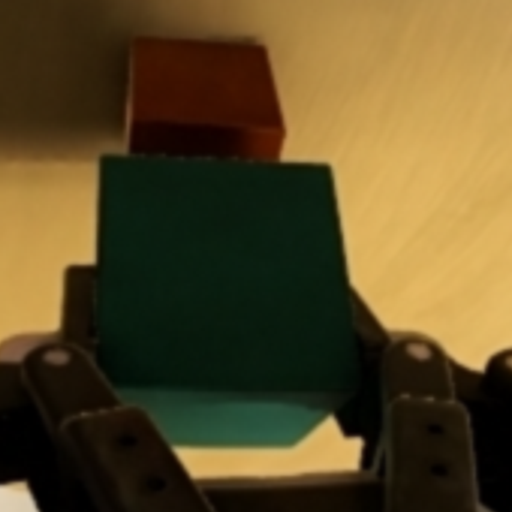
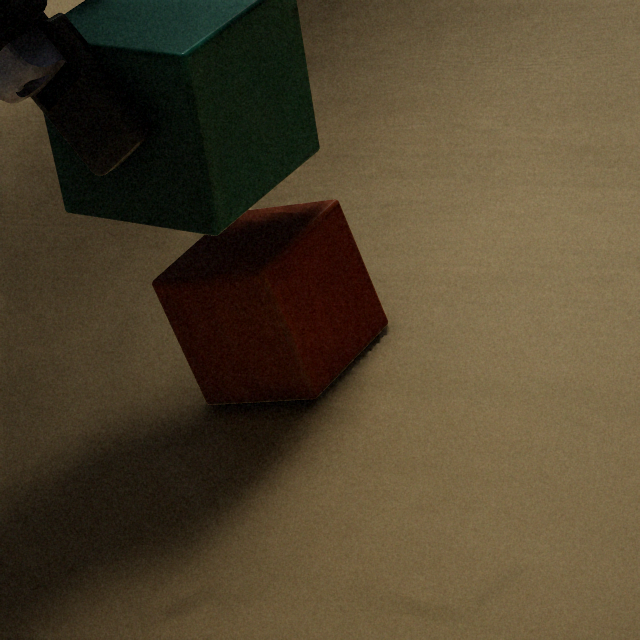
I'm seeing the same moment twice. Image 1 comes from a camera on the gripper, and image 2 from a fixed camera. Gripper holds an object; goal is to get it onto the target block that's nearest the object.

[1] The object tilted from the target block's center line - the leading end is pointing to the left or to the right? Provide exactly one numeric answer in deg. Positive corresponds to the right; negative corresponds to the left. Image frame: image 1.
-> 1
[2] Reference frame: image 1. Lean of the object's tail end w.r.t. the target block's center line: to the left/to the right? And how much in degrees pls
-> 1° left
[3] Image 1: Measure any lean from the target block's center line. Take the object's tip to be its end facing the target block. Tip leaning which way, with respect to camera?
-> Toward the camera.
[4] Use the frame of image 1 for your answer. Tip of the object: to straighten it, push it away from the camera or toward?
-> Away
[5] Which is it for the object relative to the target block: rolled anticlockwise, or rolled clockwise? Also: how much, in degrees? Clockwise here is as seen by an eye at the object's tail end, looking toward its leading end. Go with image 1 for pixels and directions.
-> 0°
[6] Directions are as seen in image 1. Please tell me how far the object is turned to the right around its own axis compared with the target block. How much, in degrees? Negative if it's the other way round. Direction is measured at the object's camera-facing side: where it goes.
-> 0
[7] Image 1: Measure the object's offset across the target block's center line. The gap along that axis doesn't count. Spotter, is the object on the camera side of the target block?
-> Yes
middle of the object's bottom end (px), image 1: (203, 214)
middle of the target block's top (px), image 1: (200, 182)
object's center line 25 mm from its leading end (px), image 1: (206, 313)
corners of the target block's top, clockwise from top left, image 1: (130, 118), (289, 129), (260, 238), (120, 229)
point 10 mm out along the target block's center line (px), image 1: (202, 209)
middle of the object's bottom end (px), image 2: (194, 182)
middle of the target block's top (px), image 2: (243, 239)
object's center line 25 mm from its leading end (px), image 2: (177, 96)
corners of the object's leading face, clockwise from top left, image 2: (63, 214), (173, 130), (322, 150), (217, 239)
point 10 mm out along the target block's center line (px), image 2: (229, 206)
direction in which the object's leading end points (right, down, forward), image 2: [0.15, 0.86, 0.49]
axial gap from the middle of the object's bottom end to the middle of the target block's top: 0.019 m
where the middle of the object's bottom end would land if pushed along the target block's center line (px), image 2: (221, 244)
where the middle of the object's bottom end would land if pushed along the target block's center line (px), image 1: (199, 161)
